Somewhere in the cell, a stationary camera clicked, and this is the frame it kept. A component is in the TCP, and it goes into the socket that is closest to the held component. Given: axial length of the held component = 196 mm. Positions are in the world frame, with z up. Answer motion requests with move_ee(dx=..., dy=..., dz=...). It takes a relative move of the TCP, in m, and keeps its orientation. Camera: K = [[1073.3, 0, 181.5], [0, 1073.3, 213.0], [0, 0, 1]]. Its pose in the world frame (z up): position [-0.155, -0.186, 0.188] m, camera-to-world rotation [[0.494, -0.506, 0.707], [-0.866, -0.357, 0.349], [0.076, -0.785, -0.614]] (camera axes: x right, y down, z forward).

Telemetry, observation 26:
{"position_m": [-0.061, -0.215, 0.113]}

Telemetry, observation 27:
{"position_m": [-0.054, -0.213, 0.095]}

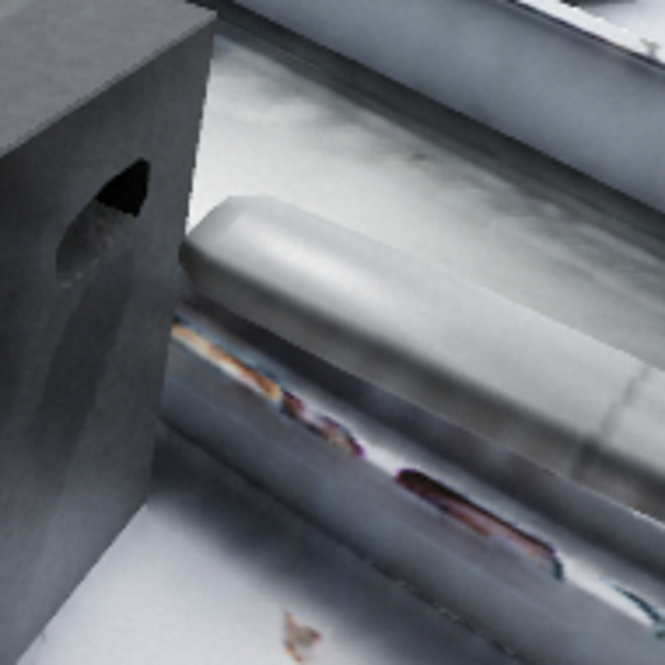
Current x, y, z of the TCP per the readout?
[-0.054, -0.213, 0.095]
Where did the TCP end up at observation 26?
[-0.061, -0.215, 0.113]
